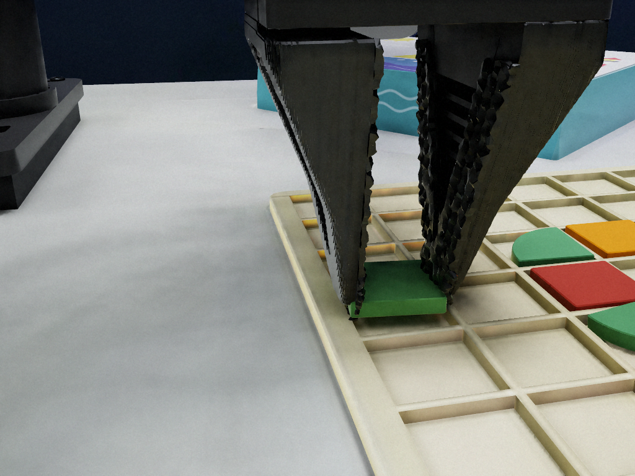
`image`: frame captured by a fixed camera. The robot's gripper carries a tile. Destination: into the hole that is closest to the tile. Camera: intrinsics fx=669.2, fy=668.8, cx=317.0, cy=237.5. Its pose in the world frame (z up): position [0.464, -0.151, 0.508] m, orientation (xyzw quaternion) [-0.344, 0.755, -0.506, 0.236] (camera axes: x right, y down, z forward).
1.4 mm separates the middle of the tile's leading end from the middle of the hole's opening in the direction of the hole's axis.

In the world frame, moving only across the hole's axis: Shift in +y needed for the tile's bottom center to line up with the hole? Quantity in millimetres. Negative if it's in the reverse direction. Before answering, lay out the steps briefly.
Move right ≈ 1.4 mm, along [-0.74, -0.67, 0.00]
Move away from the camera ≈ -4.5 mm, along [0.67, -0.74, 0.00]
y: 1.4 × -0.67 + -4.5 × -0.74 = 2.4 mm
Answer: 2.4

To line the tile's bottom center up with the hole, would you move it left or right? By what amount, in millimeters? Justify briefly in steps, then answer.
Bottom at (390, 294), hole at (394, 306)
Gap along the axis ≈ 1.4 mm
Pushed straight in, it lands at (390, 298)
Its miss has a component of 4.8 px left
Scale that way ≈ 3.56 px/mm
Offset = 4.8 / 3.56 = 1.3 mm
Answer: 1.3 mm right

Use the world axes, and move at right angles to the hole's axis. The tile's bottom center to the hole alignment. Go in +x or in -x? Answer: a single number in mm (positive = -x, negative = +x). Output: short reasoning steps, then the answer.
Move right ≈ 1.4 mm, along [-0.74, -0.67, 0.00]
Move away from the camera ≈ -4.5 mm, along [0.67, -0.74, 0.00]
x: 1.4 × -0.74 + -4.5 × 0.67 = -4.1 mm
Answer: 4.1

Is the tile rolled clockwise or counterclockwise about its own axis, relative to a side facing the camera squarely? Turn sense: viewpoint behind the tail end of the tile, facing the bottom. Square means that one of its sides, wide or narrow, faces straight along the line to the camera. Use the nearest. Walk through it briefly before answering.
Across its bottom, its midline runs from (345, 296) to (435, 292)
Square to the camera, that would run from (345, 292) to (436, 296)
So it's rolled about 11° counterclockwise
Answer: Counterclockwise

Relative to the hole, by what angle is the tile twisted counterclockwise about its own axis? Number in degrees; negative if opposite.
-7

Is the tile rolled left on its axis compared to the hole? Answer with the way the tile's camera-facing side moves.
Yes

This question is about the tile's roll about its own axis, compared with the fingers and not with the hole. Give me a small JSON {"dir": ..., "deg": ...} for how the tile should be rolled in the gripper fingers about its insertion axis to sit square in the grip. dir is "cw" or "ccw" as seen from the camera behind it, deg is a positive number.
{"dir": "ccw", "deg": 5}

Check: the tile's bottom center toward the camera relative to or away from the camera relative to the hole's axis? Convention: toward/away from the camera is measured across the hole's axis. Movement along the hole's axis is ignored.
Away

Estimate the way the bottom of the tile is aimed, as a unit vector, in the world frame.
[-0.01, 0.00, -1.00]

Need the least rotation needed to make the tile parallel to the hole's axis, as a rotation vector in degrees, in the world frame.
[0, -1, 0]

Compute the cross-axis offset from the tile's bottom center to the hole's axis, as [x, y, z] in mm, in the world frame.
[-4.0, 2.4, 0.0]

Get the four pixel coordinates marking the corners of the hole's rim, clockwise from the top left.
(335, 289), (424, 280), (460, 325), (359, 336)

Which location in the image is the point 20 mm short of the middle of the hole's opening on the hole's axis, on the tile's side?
(397, 240)

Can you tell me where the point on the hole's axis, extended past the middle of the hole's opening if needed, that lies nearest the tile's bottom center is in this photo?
(394, 302)
